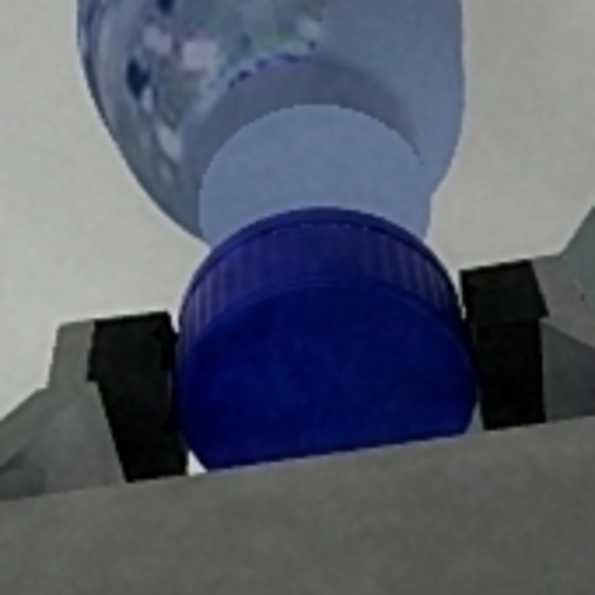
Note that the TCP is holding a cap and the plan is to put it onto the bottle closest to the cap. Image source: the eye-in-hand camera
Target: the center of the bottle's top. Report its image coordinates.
[317, 210]
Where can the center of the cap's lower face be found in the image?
[321, 331]
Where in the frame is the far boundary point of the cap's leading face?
[346, 440]
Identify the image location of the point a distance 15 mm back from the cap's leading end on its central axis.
[328, 394]
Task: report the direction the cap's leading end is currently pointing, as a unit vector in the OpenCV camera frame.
[-0.11, -0.57, 0.81]
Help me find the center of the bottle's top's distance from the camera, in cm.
19.7 cm
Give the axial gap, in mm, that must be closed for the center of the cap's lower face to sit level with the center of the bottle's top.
17.2 mm
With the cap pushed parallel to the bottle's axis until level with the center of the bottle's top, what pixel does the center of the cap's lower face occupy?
[308, 270]
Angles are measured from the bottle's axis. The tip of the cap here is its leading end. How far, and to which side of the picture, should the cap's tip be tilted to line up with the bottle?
3° to the left
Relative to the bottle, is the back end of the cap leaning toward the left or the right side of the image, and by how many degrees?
Toward the left side, 3 degrees
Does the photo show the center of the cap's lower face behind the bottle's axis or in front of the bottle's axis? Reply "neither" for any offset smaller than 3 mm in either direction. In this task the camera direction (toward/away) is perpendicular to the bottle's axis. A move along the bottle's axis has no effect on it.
behind
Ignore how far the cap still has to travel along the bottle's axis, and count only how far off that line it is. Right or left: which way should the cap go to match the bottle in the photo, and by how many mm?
Right, 3.3 mm
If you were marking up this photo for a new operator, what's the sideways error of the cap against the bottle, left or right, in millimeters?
Left, 3.3 mm
